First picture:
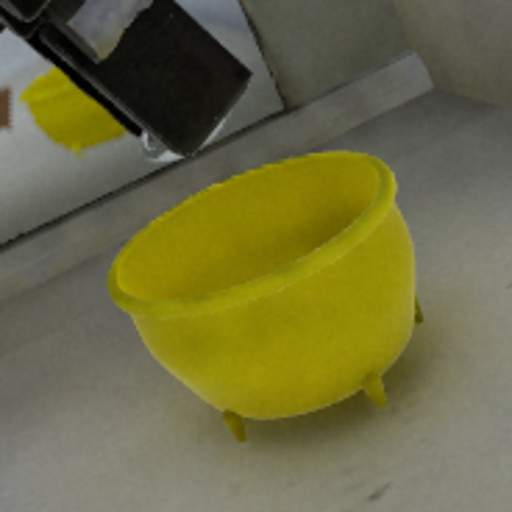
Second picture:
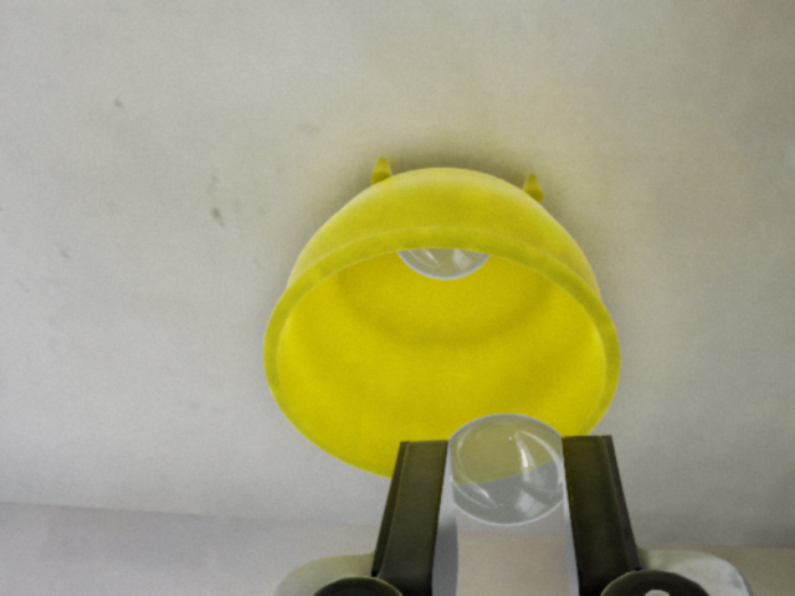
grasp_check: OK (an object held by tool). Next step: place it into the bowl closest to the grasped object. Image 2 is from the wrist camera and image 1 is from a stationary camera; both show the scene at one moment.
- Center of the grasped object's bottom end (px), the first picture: (192, 141)
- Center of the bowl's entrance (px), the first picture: (243, 222)
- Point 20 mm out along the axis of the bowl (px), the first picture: (202, 132)
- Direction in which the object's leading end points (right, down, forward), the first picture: [0.54, 0.81, 0.21]
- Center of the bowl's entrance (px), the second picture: (438, 377)
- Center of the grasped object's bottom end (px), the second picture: (505, 454)
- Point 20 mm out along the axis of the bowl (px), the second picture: (434, 474)
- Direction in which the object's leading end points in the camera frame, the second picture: [0.08, -0.56, 0.83]
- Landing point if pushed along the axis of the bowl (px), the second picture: (503, 376)
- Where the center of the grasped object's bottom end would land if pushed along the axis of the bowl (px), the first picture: (224, 210)

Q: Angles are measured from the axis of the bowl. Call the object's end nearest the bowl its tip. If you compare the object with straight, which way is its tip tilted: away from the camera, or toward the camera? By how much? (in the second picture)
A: Away from the camera, 8 degrees

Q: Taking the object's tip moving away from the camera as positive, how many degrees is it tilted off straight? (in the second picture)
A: 8°

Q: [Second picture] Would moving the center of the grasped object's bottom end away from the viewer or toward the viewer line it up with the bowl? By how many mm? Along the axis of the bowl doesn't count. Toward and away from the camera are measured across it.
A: Away, 1 mm

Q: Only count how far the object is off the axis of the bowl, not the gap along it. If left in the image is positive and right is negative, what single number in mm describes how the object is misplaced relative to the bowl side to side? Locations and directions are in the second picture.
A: -11 mm

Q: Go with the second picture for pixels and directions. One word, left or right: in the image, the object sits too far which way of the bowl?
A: right

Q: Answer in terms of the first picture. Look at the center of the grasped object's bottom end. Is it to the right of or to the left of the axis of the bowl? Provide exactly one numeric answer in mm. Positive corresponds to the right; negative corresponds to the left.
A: -3

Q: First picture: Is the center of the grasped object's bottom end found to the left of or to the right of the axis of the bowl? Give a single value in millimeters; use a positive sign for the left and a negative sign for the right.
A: 3
